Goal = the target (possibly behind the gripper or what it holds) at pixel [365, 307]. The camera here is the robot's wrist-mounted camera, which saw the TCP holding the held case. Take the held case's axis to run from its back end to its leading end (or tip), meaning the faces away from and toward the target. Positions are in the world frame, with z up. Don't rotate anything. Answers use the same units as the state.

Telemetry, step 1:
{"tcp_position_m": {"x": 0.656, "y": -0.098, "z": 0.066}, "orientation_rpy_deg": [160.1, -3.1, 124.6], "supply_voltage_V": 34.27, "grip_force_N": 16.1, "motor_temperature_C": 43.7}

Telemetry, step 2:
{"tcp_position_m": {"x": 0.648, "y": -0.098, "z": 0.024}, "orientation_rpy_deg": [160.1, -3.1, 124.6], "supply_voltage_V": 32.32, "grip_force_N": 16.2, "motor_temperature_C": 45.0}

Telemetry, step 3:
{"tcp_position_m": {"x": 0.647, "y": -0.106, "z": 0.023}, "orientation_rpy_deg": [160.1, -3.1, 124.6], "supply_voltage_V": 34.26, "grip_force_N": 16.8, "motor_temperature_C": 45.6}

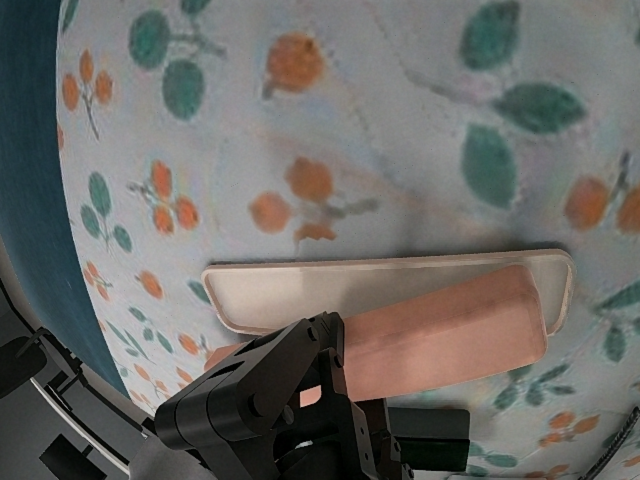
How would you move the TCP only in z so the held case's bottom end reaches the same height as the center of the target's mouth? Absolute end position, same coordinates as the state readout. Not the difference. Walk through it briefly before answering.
Now at {"x": 0.647, "y": -0.106, "z": 0.023}
Move by {"x": 0.000, "y": 0.000, "z": -0.008}
x: 0.647 + 0.000 = 0.647
y: -0.106 + 0.000 = -0.106
z: 0.023 - 0.008 = 0.015
Answer: {"x": 0.647, "y": -0.106, "z": 0.015}
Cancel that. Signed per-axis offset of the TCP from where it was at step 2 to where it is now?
{"x": -0.001, "y": -0.008, "z": -0.001}
